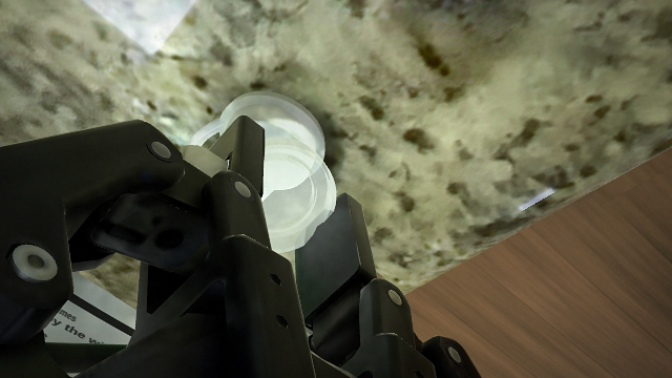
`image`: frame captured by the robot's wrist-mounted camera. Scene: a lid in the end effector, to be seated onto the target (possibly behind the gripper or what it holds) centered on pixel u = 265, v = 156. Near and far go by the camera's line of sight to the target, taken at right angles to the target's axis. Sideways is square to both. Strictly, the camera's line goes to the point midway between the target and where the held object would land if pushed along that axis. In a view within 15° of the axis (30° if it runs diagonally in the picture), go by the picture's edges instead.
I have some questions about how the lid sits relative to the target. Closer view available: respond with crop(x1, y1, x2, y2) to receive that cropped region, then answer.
crop(130, 60, 360, 290)
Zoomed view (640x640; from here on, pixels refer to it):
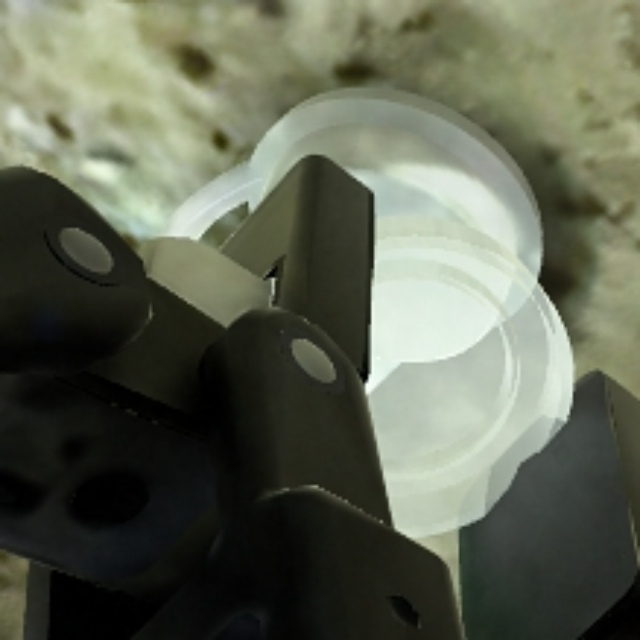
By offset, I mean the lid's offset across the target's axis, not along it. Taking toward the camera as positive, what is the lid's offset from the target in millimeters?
-1.3 mm
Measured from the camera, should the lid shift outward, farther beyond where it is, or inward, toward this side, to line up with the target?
Inward
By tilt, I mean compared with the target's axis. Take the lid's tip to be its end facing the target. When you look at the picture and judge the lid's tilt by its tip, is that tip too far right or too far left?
The tip is too far left.
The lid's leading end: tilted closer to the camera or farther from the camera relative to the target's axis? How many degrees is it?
24° farther
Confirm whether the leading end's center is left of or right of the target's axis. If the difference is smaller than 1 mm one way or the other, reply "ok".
right
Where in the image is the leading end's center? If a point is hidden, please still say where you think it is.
[401, 362]
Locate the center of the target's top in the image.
[375, 269]
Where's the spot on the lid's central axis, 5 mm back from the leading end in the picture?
[406, 383]
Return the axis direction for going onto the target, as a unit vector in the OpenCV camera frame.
[0.18, -0.65, 0.74]
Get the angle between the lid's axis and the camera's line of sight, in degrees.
25
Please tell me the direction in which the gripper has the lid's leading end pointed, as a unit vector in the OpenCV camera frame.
[-0.18, -0.41, 0.90]
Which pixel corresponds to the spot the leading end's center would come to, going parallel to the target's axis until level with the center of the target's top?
[425, 299]
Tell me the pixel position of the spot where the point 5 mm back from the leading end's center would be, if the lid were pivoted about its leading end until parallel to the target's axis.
[388, 395]
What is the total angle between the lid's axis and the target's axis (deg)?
27
